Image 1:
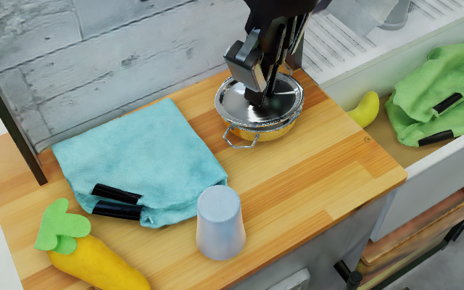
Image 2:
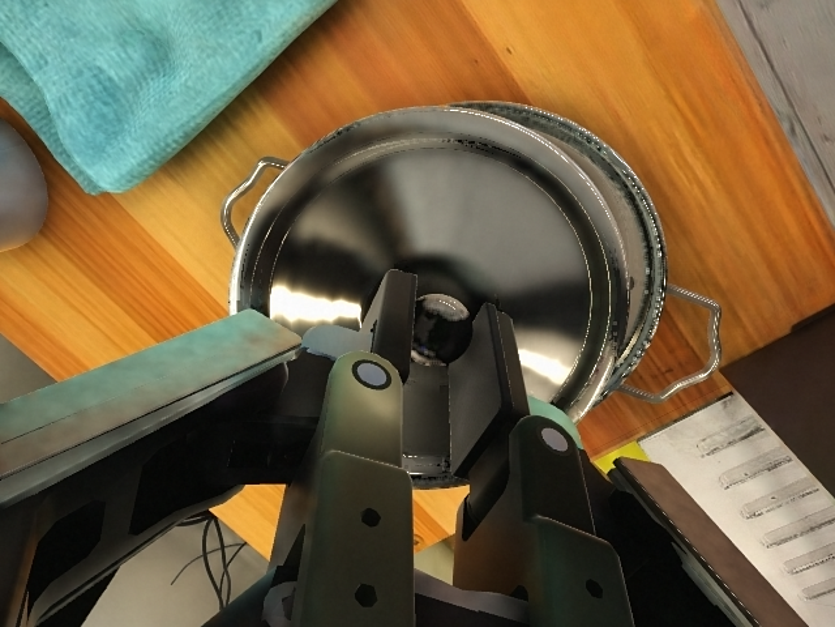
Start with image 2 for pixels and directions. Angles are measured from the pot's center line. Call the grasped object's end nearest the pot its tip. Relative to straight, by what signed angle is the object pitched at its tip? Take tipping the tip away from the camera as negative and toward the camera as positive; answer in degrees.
-7°

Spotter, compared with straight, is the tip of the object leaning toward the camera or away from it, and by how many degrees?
Away from the camera, 7°

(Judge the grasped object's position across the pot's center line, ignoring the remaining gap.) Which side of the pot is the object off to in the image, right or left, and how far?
Left, 11 mm

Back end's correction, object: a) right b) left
b

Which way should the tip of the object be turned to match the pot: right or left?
Right
